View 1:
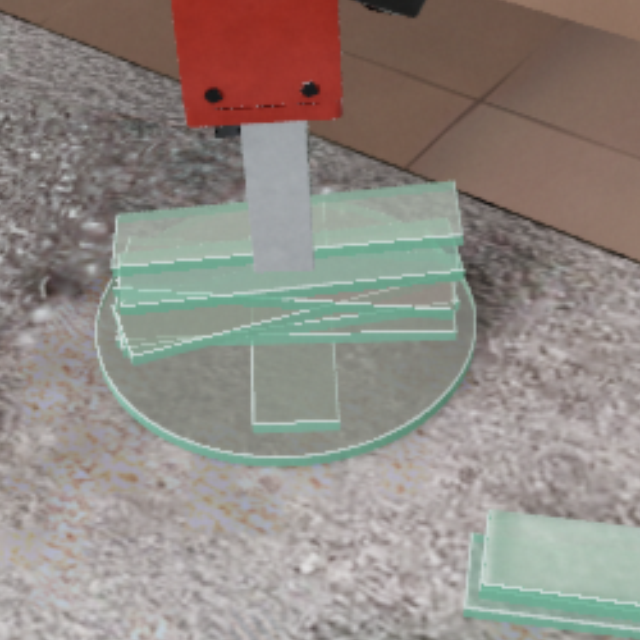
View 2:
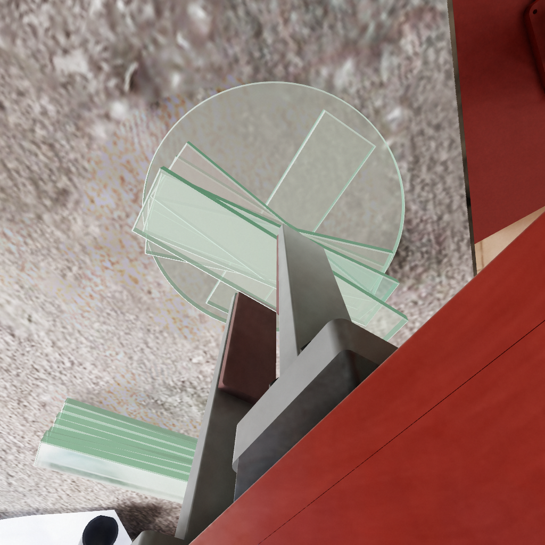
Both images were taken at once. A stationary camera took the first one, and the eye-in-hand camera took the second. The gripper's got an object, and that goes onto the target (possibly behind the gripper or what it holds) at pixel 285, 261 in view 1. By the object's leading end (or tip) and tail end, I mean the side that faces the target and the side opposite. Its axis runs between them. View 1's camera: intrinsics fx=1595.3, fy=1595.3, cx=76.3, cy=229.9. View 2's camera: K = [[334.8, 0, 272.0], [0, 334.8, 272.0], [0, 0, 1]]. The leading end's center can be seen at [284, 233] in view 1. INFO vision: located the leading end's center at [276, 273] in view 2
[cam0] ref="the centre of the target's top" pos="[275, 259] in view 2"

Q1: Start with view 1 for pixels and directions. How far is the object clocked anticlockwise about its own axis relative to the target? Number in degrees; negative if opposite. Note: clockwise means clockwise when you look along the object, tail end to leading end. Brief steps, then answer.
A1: Across its leading end, its midline runs from [116, 249] to [459, 216]
Matched to the target, that would run from [116, 261] to [456, 205]
So it's rolled about 6° clockwise
So: -6
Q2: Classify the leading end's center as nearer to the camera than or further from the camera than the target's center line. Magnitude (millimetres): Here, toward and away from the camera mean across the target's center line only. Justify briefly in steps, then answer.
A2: View 1: leading end at [284, 233], target at [285, 261]
View 2: leading end at [276, 273], target at [275, 259]
Let g be the gap along the axis, d the offset away from view 1's camera, and s the offset to the right in view 1
s ≈ 0.0 mm
In view 1 it looks 9.7 mm out along the axis: 0.75 g + 0.66 d = 9.7
In view 2 it looks 5.9 mm out along the axis: 0.45 g - 0.76 d + 0.47 s = 5.9
Solving: g = 13.0 mm, d = -0.1 mm
So: Nearer, 0.1 mm
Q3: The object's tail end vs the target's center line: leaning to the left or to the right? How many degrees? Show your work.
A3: Leading end at [284, 233]
10 mm back along its center line: [280, 211]
If it were straight, that would be at [282, 211]
The difference has a component of 2.0 px to the left
At about 2.88 px/mm, that's 2.0 / 2.88 = 0.7 mm
Its tail end leans asin(0.7 / 10) = 4° that way, so its leading end points to the right
So: Left, 4 degrees
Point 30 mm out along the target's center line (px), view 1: [281, 195]
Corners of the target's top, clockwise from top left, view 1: [116, 252], [448, 215], [465, 270], [119, 307]
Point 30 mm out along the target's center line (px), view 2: [276, 293]
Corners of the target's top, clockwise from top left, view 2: [160, 172], [400, 283], [366, 327], [140, 233]
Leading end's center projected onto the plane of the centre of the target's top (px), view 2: [275, 259]
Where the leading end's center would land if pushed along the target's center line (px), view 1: [285, 261]
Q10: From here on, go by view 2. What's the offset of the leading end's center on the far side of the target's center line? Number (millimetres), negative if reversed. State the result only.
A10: 0.1
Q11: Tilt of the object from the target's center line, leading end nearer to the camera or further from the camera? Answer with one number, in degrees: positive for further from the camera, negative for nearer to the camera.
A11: 2
